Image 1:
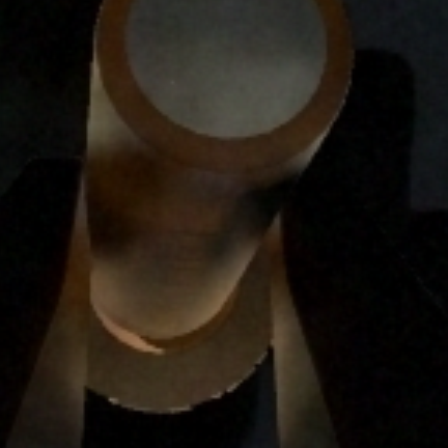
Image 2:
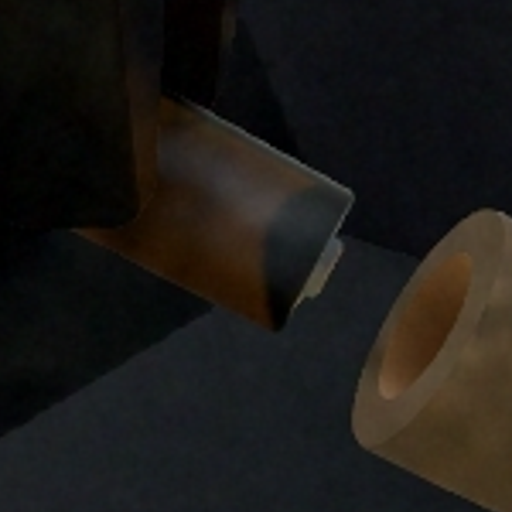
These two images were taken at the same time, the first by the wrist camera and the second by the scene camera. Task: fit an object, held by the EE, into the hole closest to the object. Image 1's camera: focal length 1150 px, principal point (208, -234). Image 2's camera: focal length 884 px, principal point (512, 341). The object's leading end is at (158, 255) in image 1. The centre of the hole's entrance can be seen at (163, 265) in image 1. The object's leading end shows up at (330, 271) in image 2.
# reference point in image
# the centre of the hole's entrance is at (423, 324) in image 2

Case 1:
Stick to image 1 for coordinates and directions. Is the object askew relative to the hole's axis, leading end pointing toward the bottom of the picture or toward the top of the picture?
Down

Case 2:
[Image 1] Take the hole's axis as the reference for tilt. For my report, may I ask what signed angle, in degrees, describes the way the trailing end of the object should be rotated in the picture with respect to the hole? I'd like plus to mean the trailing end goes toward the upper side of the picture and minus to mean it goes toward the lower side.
-8°

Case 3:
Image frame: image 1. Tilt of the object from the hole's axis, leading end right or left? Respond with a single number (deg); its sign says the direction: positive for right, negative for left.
-8

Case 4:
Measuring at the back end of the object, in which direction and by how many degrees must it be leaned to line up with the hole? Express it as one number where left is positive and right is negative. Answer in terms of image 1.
+8°

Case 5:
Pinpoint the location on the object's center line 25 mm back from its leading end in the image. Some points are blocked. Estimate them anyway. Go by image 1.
(183, 173)

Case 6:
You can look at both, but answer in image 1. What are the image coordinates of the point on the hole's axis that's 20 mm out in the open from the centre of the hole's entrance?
(147, 248)

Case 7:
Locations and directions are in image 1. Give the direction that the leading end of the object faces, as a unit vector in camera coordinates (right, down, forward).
[-0.11, 0.58, 0.81]

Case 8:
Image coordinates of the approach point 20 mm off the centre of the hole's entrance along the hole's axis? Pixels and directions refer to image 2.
(222, 209)

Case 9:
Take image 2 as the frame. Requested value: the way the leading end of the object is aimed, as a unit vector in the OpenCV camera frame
[0.86, 0.47, 0.20]

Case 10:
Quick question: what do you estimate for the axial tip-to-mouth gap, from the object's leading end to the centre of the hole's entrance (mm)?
9.7

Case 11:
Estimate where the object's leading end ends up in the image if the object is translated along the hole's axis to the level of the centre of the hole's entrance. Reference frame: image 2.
(422, 324)

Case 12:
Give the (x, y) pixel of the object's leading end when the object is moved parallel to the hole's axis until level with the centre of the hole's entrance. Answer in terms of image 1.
(165, 262)

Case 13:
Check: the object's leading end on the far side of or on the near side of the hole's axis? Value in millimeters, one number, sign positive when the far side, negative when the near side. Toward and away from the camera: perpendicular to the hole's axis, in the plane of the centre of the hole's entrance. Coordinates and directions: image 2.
0.3

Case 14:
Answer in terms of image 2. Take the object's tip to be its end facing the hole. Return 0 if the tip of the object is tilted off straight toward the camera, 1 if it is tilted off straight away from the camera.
0

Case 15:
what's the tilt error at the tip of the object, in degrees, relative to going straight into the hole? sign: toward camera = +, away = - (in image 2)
+11°

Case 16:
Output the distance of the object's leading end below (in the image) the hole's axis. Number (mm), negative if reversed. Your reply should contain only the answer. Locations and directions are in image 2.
0.1
